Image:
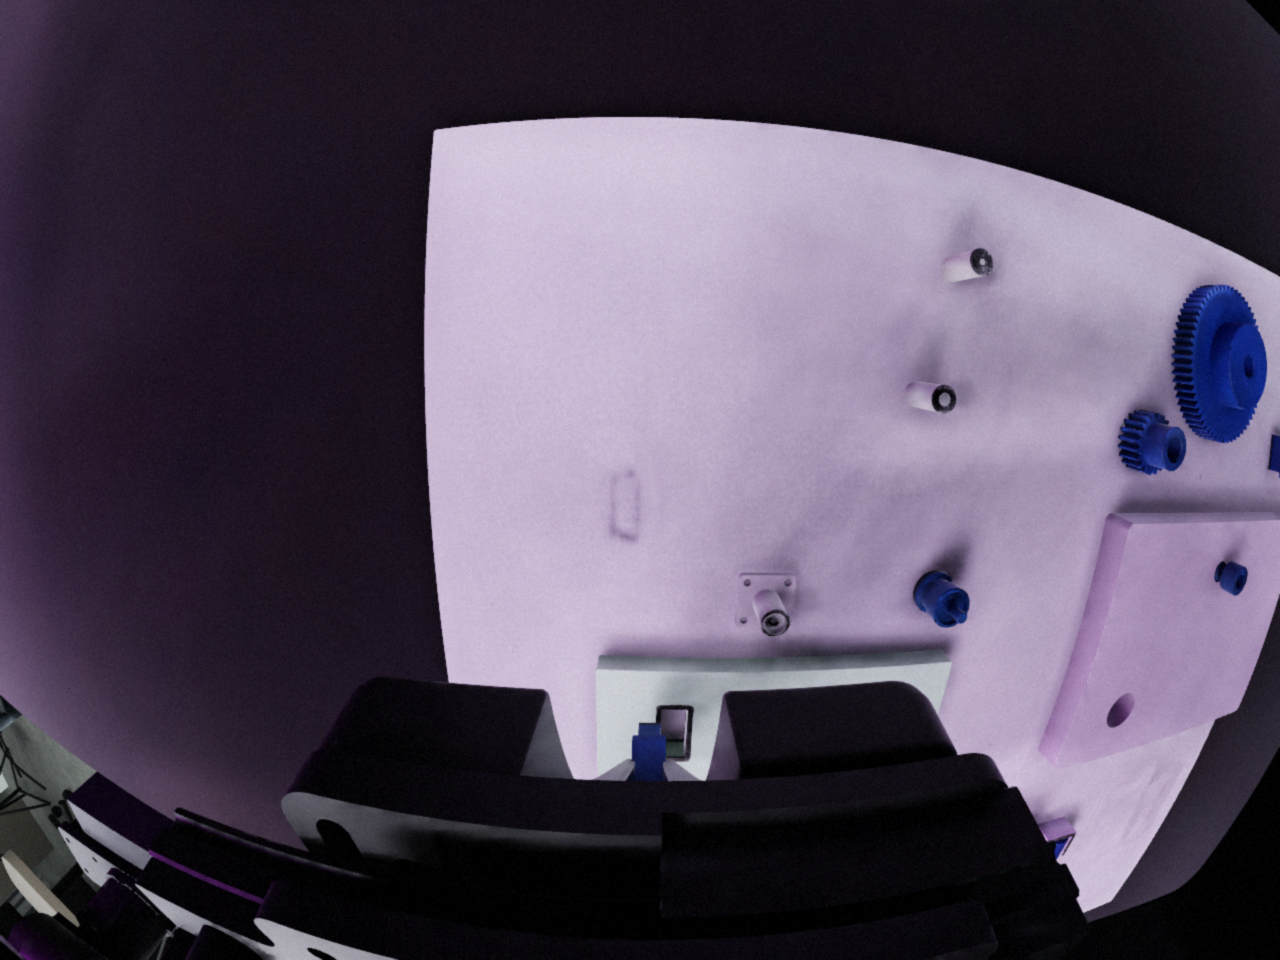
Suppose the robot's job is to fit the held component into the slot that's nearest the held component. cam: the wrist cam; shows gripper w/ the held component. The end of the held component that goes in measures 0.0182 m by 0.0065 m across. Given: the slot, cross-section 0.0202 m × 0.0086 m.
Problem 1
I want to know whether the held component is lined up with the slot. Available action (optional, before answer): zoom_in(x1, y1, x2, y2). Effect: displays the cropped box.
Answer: zoom_in(590, 670, 720, 800)
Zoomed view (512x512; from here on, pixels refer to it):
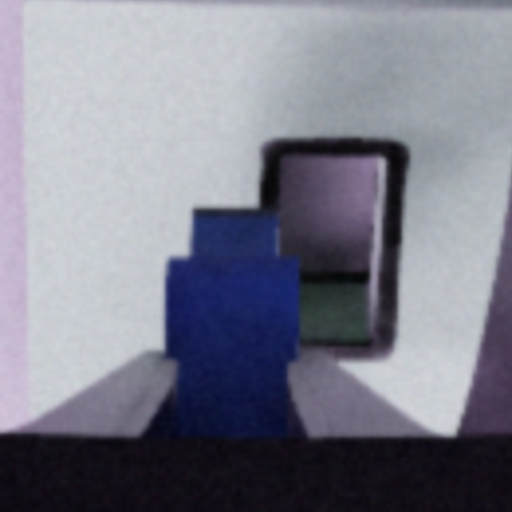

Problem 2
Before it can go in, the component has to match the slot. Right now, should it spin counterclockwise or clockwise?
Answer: clockwise

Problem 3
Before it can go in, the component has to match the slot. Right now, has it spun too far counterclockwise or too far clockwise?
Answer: counterclockwise

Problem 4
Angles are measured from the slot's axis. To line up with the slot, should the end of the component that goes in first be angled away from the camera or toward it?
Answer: toward

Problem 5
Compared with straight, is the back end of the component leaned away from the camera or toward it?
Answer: Toward the camera

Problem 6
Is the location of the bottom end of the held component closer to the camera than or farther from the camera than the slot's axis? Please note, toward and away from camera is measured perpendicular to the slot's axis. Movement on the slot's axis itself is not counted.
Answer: closer

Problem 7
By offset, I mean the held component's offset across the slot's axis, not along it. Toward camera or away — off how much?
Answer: 3 mm toward the camera.
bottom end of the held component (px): (237,303)
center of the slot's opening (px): (328,254)
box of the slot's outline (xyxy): [270, 154, 389, 347]
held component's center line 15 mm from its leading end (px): (233,421)
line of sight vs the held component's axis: 36 deg
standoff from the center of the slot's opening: 10 mm
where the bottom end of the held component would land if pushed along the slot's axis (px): (238,229)
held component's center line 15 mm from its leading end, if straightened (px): (234,430)
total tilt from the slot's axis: 3 deg
